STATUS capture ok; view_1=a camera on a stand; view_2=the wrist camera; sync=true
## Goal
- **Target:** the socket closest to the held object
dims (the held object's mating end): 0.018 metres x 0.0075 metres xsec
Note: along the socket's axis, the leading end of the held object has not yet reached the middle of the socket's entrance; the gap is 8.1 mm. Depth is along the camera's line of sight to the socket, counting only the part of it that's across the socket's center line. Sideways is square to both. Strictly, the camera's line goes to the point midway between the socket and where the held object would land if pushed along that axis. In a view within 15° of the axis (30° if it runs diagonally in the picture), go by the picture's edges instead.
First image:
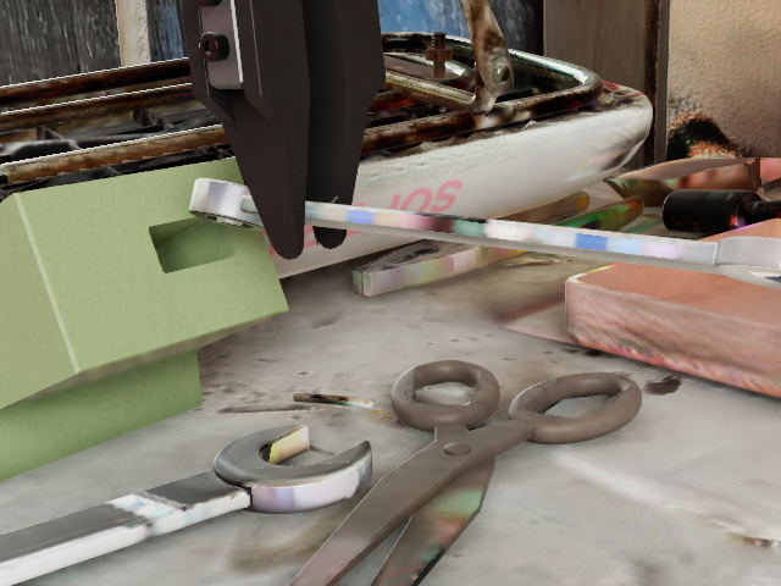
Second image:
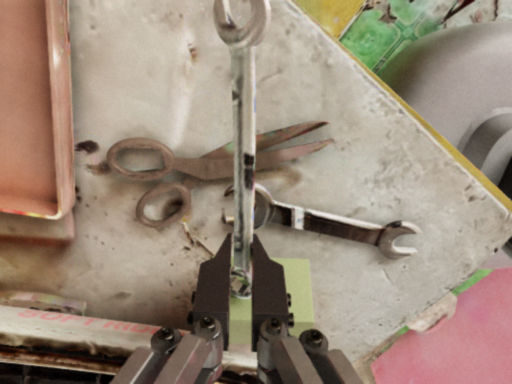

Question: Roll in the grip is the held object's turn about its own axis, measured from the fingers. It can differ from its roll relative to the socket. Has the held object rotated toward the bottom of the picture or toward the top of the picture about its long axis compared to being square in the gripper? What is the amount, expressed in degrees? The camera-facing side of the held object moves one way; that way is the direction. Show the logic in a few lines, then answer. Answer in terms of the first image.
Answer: Across its leading end, its midline runs from x=201, y=218 to x=208, y=186
Square in the fingers, that would run from x=206, y=218 to x=203, y=185
So it's rolled about 24° toward the top of the picture
Answer: Up, 24°
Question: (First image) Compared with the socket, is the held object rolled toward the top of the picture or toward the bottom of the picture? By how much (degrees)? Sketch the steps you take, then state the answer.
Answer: Across its leading end, its midline runs from x=201, y=218 to x=208, y=186
Matched to the socket, that would run from x=206, y=219 to x=203, y=185
So it's rolled about 22° toward the top of the picture
Answer: Up, 22°
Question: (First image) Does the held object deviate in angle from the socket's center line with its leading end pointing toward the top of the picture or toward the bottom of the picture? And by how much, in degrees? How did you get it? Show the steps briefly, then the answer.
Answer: Leading end at x=205, y=202
50 mm back along its center line: x=375, y=221
If it were straight, that would be at x=351, y=118
The difference has a component of 102.0 px toward the bottom of the picture
At about 5.18 px/mm, that's 102.0 / 5.18 = 19.7 mm
Its tail end leans asin(19.7 / 50) = 23° that way, so its leading end points toward the top of the picture
Answer: Up, 23°
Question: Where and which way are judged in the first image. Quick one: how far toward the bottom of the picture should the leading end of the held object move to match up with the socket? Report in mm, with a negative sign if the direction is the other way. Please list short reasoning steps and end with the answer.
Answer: Leading end at x=205, y=202, socket at x=193, y=242
Gap along the axis ≈ 8.1 mm
Pushed straight in, it lands at x=185, y=213
Its miss has a component of 28.7 px toward the top of the picture
Scale that way ≈ 4.44 px/mm
Offset = 28.7 / 4.44 = 6.5 mm
Answer: 6.5
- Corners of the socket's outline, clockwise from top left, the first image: x=147, y=227, x=221, y=211, x=237, y=256, x=163, y=274
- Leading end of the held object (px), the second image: x=242, y=294
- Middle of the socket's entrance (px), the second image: x=243, y=288
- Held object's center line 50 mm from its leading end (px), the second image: x=242, y=213
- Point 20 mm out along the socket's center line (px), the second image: x=243, y=272
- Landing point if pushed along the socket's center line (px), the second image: x=242, y=300
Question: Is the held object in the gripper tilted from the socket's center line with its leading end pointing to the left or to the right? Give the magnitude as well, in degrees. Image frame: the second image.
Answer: 0°
